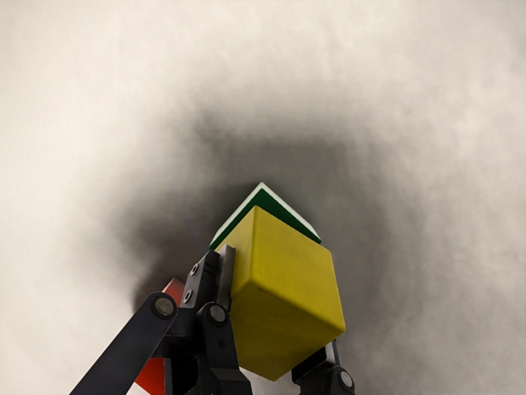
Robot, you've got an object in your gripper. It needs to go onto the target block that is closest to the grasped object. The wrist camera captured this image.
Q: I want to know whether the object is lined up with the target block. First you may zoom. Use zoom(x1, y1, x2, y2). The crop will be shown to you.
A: zoom(130, 140, 350, 360)
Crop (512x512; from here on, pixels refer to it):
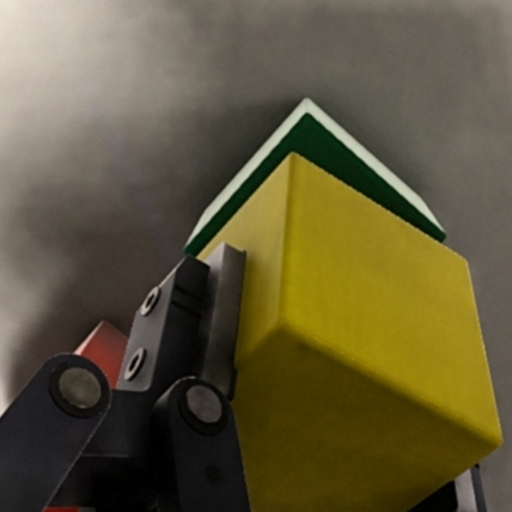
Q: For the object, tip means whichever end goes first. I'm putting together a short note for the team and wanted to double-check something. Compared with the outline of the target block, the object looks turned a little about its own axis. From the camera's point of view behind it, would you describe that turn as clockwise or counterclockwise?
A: Counterclockwise
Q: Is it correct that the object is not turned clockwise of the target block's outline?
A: Yes
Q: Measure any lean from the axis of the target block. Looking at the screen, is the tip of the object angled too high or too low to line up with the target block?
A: Too high
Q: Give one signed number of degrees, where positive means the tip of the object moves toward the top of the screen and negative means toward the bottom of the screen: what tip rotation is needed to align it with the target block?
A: -26
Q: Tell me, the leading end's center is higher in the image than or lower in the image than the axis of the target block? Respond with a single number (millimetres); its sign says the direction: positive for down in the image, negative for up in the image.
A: 0.3
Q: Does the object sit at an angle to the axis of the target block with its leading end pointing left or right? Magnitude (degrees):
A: 1 degree right
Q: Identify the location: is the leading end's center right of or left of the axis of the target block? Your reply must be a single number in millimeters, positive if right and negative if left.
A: -0.1
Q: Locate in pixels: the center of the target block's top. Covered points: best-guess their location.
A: [314, 244]
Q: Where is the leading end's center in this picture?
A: [315, 273]
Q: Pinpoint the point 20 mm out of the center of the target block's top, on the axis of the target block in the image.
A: [315, 266]
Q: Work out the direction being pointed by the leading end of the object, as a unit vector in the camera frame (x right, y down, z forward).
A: [0.02, -0.55, 0.84]
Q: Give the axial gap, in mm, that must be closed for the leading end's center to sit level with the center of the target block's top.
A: Can't tell exactly when looking along the axis: about 8 to 31 mm. A look from the side would help.
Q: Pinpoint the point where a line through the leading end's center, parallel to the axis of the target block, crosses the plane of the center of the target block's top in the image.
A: [314, 245]
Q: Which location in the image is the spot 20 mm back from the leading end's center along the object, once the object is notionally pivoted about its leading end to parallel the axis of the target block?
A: [316, 300]
